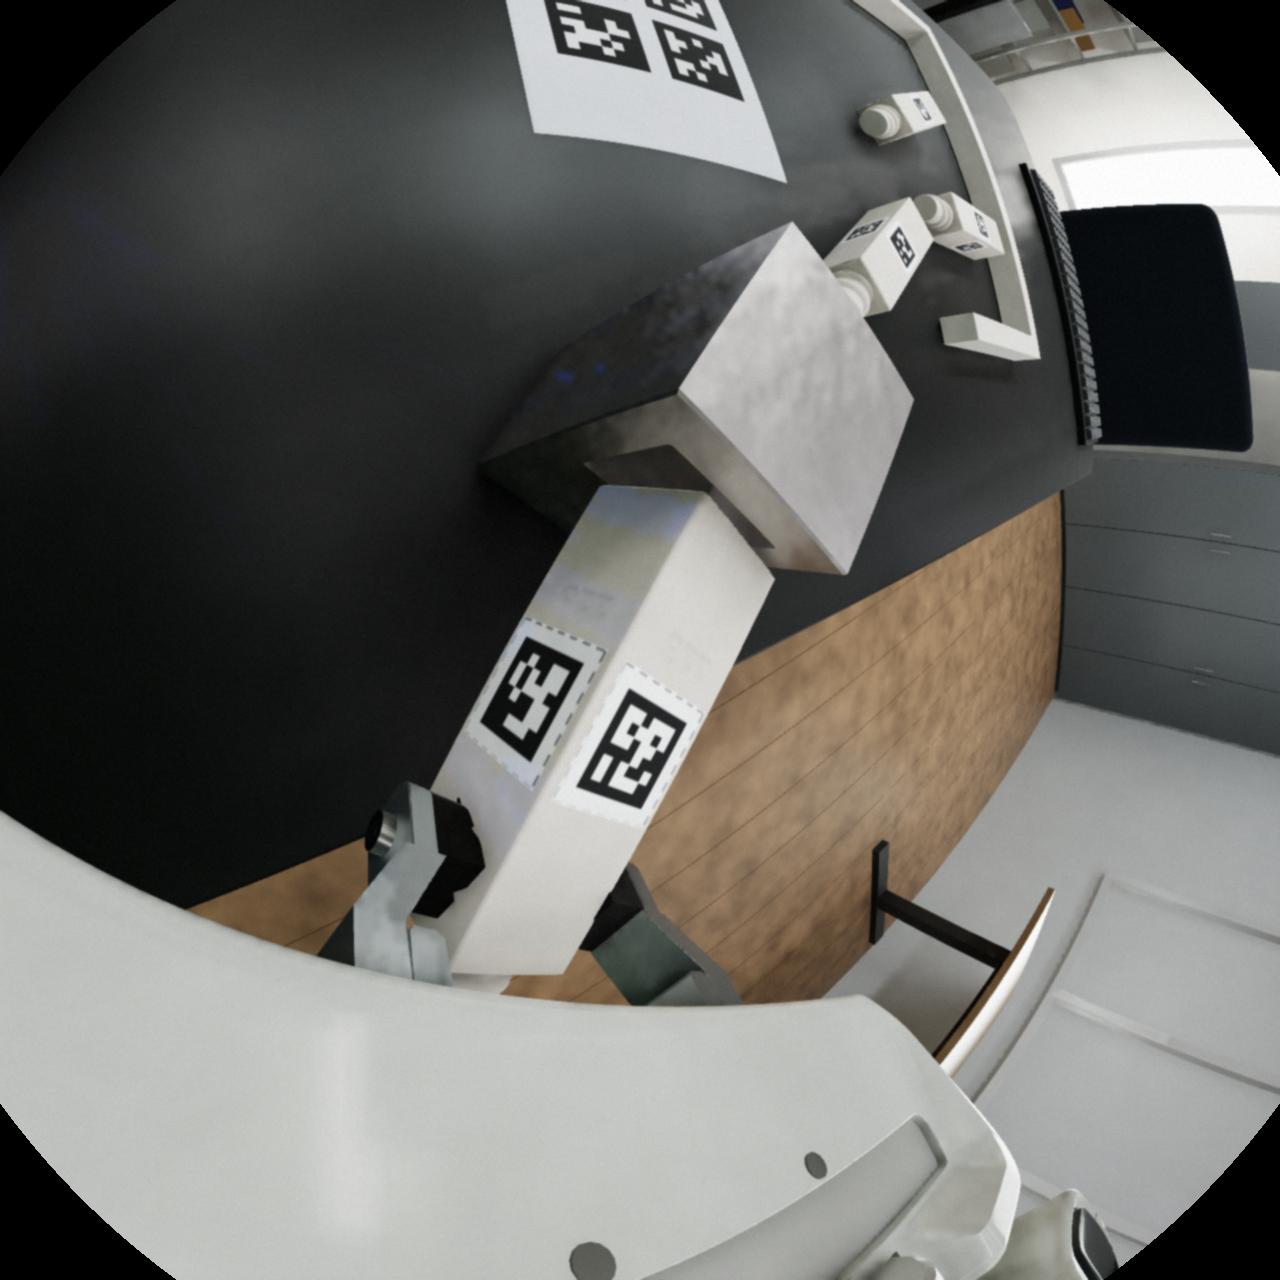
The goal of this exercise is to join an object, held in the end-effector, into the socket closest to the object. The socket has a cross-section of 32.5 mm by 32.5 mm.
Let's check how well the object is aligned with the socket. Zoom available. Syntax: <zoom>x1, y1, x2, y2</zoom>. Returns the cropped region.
<zoom>380, 340, 1090, 1050</zoom>
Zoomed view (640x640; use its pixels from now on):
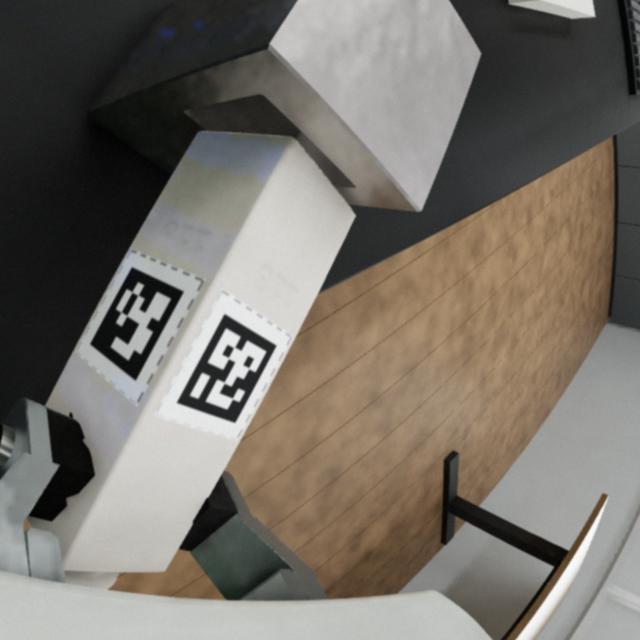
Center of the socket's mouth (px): [266, 146]
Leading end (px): [278, 170]
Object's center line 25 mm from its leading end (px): [229, 259]
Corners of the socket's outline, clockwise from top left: [182, 111], [261, 93], [357, 188], [270, 183]
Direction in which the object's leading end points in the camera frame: [0.47, -0.87, 0.14]
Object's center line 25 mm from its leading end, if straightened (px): [229, 259]
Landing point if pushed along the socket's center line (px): [281, 165]
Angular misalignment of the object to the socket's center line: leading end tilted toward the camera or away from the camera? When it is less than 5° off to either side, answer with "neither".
neither
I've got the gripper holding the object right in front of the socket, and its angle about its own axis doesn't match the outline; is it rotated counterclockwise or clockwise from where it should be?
It's rotated 11° clockwise from where it should be.
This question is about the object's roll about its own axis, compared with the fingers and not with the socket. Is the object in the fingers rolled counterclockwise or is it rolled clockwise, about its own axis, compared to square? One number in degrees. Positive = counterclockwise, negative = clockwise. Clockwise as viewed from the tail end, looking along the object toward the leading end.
-10
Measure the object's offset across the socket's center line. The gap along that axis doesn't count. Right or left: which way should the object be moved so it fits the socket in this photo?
left
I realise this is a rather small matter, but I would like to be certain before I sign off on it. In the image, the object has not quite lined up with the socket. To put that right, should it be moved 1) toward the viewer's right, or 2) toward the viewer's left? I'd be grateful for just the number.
2
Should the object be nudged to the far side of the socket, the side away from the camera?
No
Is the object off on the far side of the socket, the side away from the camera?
Yes
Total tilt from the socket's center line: 0°
